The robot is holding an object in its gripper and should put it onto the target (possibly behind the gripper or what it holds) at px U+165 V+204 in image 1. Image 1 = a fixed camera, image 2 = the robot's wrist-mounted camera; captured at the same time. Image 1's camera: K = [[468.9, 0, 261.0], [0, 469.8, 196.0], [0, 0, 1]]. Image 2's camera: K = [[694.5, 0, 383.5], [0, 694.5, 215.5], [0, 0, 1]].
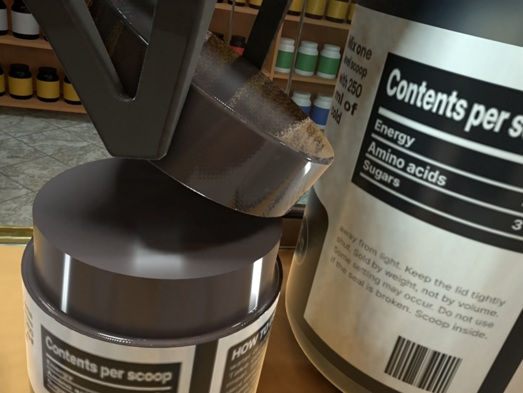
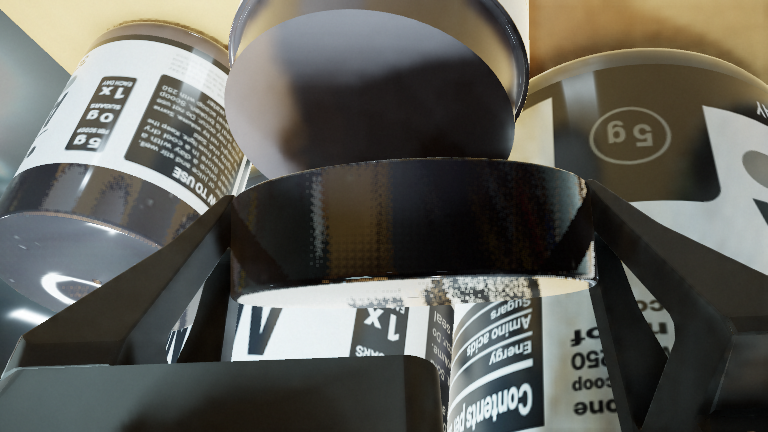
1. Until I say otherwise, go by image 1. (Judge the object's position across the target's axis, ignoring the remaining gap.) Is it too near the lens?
No
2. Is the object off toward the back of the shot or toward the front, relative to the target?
Toward the back
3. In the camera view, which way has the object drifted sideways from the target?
To the right
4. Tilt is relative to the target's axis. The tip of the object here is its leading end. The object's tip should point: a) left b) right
b
